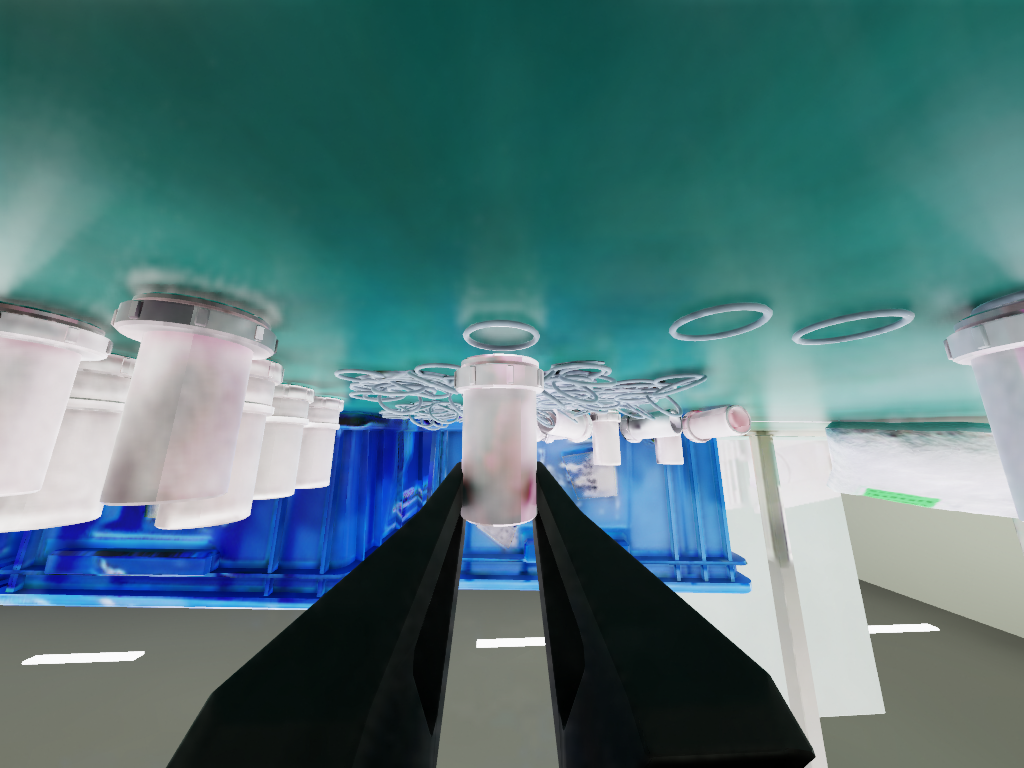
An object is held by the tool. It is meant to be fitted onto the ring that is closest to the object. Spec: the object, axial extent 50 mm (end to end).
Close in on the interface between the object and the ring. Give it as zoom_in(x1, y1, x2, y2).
zoom_in(370, 270, 650, 550)
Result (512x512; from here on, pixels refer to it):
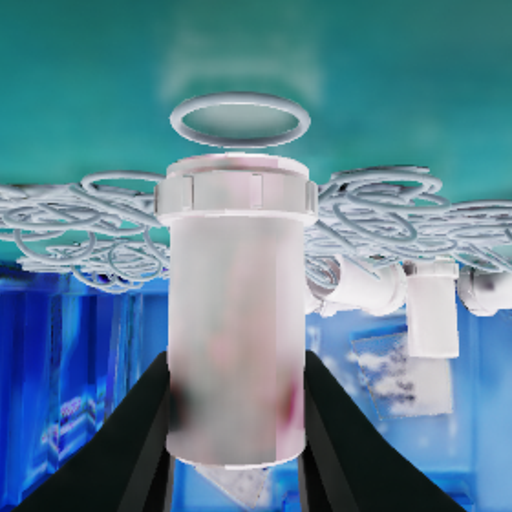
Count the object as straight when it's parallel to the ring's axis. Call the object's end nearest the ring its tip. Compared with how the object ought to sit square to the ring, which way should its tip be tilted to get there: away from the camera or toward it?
Away from the camera
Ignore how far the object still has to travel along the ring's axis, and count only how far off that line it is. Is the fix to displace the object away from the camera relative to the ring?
No
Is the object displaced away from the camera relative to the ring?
Yes
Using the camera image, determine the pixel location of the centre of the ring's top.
(240, 127)
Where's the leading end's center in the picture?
(238, 168)
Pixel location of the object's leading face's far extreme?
(238, 180)
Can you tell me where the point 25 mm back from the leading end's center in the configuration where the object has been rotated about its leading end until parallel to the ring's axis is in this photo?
(236, 302)
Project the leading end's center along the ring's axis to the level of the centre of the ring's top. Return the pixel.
(238, 145)
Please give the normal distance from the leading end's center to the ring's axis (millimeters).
9.9
